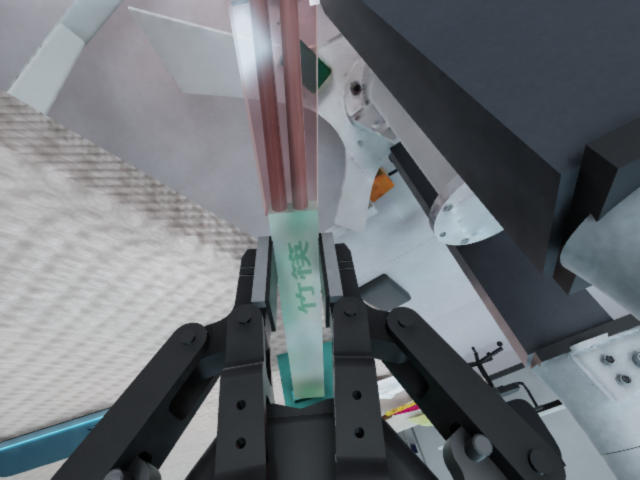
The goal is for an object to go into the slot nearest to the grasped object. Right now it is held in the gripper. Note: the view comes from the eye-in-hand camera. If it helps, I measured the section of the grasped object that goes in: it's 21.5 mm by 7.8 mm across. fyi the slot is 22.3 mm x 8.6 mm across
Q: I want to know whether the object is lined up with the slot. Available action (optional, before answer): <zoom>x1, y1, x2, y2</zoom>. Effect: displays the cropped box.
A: <zoom>260, 340, 360, 440</zoom>
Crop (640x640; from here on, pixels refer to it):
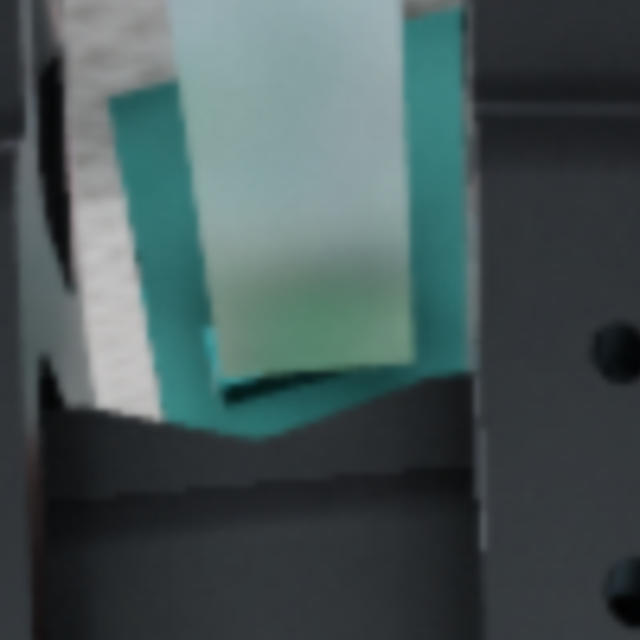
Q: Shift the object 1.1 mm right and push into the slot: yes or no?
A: No. That move goes the wrong way. Swing the object's rear end 13° toward the bottom of the picture, pivoting on its leading end. Twist it 10° counterclockwise, as seen from its rear end. Shift the object 1.1 mm left. Then slide it straight in.
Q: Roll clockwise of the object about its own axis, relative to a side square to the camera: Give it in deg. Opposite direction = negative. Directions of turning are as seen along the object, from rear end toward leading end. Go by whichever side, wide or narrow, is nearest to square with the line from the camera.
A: 2
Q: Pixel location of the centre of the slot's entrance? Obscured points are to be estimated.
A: [306, 342]
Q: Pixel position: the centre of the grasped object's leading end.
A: [315, 336]
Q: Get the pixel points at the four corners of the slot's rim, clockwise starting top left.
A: [203, 329], [391, 277], [410, 355], [218, 409]
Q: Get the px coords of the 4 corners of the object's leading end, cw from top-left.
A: [220, 311], [407, 294], [413, 362], [221, 379]
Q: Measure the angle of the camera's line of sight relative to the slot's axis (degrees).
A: 13°
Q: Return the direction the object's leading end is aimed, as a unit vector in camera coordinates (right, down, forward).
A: [0.02, 0.79, 0.61]
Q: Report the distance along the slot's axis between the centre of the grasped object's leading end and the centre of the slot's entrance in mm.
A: Unclear when looking along the axis: probably 0 to 7 mm. A look from the side would settle it.
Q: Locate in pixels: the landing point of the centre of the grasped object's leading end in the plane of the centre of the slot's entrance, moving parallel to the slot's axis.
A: [316, 343]
